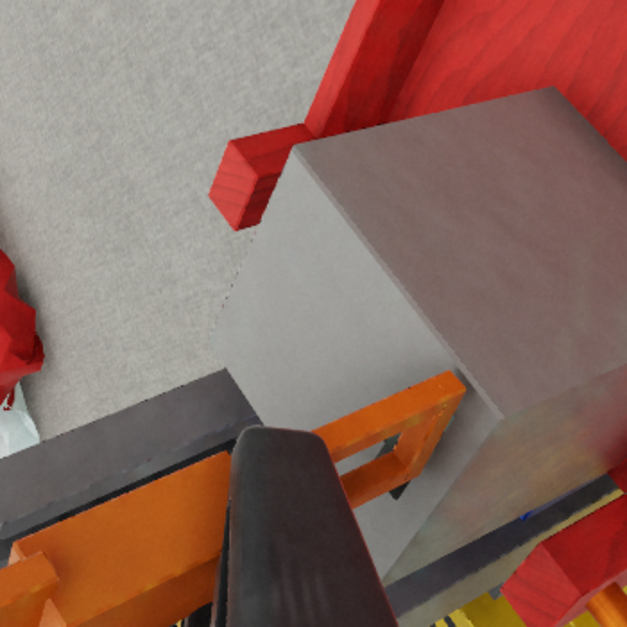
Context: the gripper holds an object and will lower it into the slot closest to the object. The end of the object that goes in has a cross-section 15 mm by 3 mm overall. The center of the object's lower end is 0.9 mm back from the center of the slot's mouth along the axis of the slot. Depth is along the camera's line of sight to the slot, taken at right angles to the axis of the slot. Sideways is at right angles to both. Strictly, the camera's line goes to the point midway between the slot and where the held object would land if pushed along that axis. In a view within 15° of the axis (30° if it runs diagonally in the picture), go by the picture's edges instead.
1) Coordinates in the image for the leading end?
[434, 423]
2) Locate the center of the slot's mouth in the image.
[411, 441]
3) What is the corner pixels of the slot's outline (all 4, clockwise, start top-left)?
[427, 377], [456, 415], [395, 502], [370, 465]
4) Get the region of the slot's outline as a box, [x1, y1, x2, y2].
[370, 377, 456, 502]
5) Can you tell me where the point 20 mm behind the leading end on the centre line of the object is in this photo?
[287, 493]
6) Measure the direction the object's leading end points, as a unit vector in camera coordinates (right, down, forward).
[0.75, -0.24, 0.62]
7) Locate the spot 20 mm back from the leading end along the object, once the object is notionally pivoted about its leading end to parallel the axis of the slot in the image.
[284, 488]
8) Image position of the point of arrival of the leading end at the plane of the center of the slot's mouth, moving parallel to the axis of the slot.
[441, 420]
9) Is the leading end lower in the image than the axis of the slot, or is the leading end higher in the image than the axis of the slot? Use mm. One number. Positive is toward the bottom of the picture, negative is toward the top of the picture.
-0.8
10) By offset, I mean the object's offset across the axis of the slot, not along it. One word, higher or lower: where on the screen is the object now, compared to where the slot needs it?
higher
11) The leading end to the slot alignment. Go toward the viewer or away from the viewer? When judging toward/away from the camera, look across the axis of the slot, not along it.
away
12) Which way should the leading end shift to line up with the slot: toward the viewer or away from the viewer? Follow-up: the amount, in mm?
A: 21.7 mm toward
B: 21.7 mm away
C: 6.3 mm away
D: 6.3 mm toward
C
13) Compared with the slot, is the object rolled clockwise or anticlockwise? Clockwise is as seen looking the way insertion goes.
anticlockwise
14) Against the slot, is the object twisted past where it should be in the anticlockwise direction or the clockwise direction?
anticlockwise
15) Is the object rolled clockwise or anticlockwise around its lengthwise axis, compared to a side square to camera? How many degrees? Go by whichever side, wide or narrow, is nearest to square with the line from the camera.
24 degrees anticlockwise
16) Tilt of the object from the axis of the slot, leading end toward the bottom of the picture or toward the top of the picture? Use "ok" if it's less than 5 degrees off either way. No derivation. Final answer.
ok
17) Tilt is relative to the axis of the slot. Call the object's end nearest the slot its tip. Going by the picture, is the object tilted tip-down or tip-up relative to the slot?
tip-up
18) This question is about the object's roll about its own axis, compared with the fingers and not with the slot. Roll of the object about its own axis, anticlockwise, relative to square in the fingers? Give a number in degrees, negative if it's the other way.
-1
